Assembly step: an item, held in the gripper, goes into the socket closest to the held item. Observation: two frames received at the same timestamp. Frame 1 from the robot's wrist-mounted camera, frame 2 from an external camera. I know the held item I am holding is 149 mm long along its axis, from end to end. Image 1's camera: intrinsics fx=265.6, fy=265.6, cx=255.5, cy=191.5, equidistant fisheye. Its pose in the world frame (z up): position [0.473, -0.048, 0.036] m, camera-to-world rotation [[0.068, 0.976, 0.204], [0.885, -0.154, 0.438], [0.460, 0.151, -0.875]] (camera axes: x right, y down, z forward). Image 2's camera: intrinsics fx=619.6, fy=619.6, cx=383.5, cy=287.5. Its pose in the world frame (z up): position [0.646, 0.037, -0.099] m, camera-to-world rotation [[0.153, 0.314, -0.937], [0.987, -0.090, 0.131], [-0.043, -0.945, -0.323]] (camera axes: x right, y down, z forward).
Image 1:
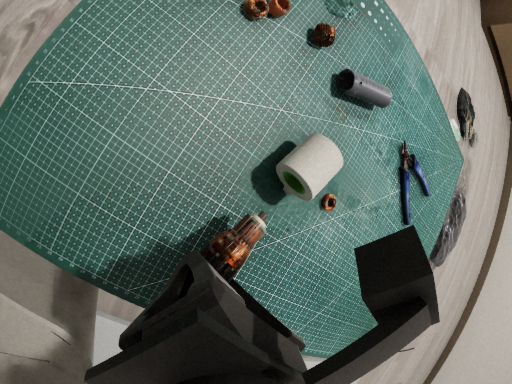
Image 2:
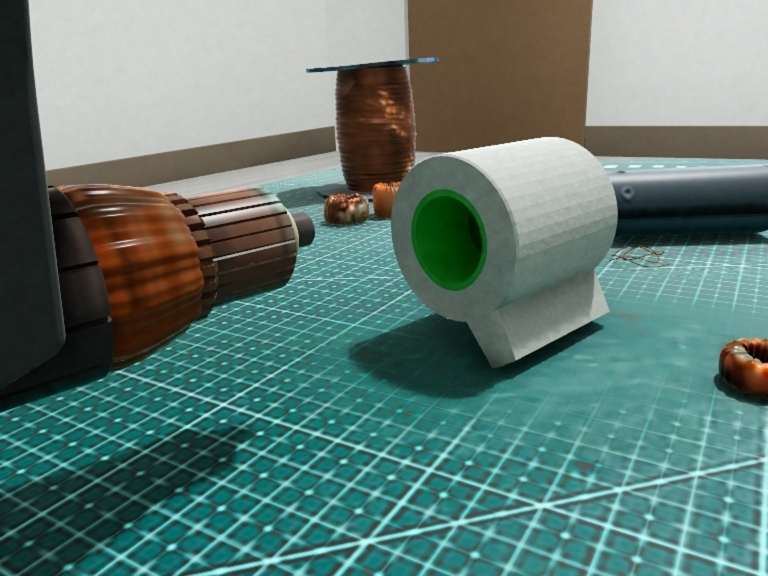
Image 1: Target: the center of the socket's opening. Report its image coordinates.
(293, 182)
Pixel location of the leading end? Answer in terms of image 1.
(265, 213)
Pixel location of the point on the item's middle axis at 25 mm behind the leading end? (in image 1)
(241, 238)
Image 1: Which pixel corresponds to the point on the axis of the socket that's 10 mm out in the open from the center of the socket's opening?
(285, 191)
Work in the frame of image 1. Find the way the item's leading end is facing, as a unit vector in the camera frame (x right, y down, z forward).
[0.69, -0.68, 0.24]
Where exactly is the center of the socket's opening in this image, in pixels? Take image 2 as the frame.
(447, 241)
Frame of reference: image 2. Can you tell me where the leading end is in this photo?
(305, 228)
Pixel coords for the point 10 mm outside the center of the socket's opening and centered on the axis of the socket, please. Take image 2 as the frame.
(416, 250)
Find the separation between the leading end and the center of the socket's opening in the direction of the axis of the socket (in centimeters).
3.64
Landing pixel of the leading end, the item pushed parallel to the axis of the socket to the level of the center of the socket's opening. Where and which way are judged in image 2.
(435, 198)
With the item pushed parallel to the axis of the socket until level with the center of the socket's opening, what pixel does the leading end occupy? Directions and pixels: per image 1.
(298, 181)
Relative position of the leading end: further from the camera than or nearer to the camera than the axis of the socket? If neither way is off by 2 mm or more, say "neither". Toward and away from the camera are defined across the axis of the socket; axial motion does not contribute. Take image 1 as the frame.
Nearer
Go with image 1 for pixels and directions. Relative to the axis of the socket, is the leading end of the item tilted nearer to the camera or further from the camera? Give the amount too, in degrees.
0.9° nearer
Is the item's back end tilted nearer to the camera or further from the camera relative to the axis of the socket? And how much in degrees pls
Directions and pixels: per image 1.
0.9° further
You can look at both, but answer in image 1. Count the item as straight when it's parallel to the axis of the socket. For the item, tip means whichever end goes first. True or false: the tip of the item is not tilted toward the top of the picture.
False
